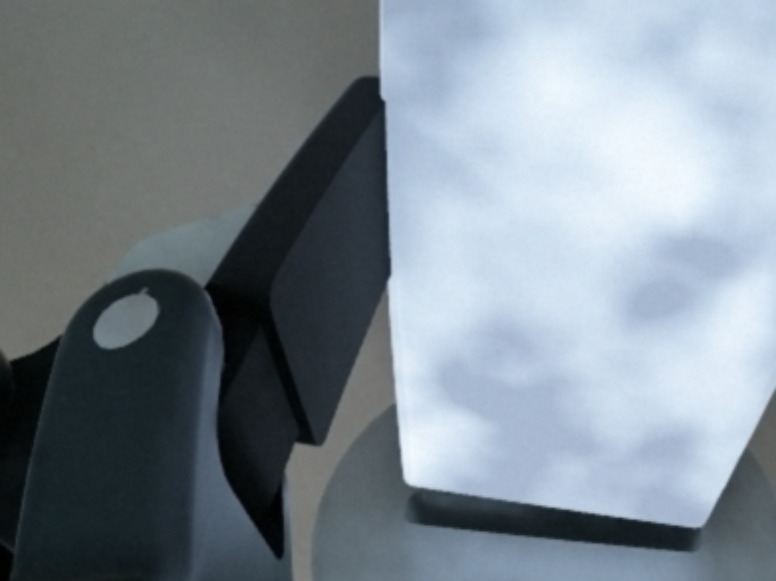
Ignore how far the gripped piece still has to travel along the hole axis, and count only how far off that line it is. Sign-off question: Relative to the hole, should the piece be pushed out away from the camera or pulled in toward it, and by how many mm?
In toward the camera, 1.9 mm
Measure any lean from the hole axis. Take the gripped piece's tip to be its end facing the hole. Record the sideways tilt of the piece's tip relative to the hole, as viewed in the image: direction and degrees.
Left, 5°
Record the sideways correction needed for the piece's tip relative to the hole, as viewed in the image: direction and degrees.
Right, 5°
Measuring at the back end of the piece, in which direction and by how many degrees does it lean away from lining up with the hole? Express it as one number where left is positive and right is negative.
-5°
